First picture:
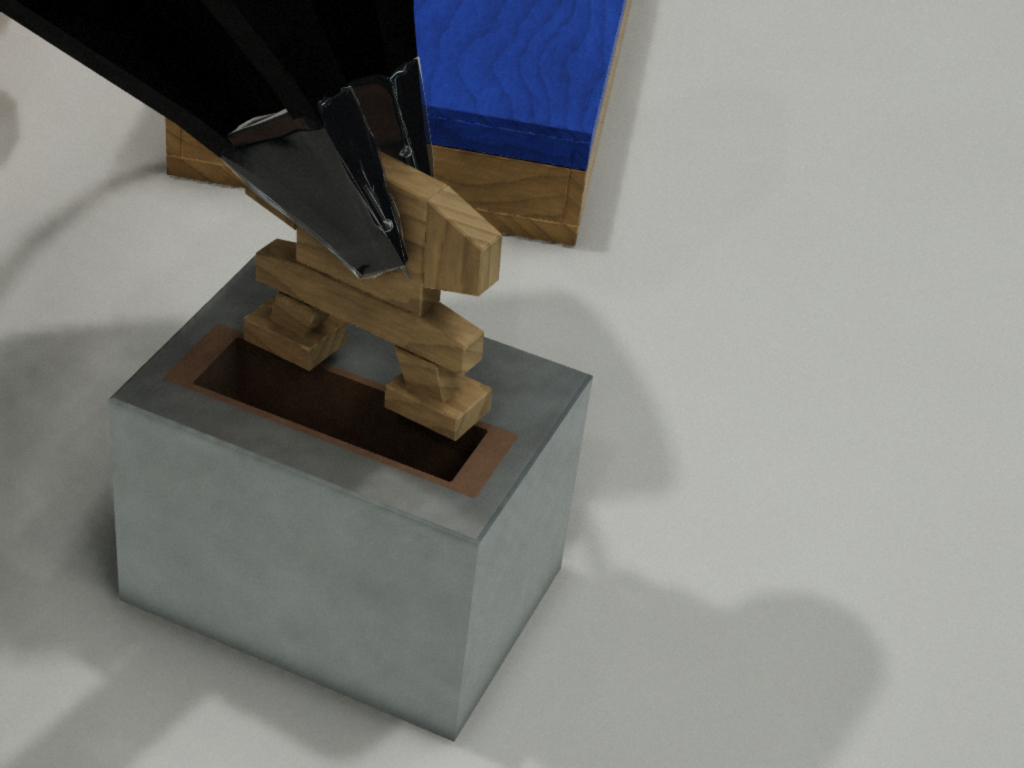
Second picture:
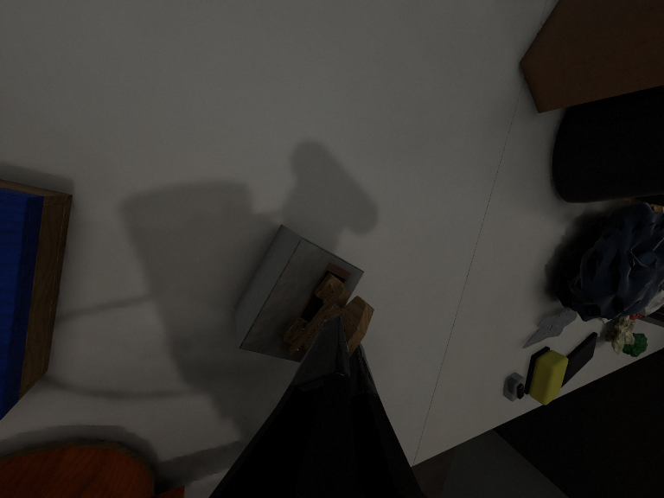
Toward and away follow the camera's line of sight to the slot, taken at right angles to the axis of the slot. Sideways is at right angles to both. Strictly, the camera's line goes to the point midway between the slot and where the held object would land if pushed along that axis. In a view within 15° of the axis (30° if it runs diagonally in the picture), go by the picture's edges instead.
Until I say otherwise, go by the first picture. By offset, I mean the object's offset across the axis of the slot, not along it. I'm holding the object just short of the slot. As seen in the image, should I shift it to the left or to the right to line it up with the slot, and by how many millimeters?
To the left, 4.0 mm
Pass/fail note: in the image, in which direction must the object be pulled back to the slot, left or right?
Left
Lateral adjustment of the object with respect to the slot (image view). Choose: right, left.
Left
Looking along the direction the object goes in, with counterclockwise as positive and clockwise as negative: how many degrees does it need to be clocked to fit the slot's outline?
9.2°
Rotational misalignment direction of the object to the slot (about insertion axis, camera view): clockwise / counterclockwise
clockwise
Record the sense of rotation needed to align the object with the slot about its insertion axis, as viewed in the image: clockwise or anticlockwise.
anticlockwise
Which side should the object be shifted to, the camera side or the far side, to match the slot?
The camera side, 5.0 mm.
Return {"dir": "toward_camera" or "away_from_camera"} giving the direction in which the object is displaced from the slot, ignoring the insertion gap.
{"dir": "away_from_camera"}
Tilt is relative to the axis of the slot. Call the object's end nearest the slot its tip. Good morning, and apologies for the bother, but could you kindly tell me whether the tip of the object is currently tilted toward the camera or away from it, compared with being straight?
Toward
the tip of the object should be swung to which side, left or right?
left
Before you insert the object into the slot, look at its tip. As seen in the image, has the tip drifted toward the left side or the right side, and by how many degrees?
The right side, 1.6 degrees
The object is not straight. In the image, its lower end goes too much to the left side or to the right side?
right
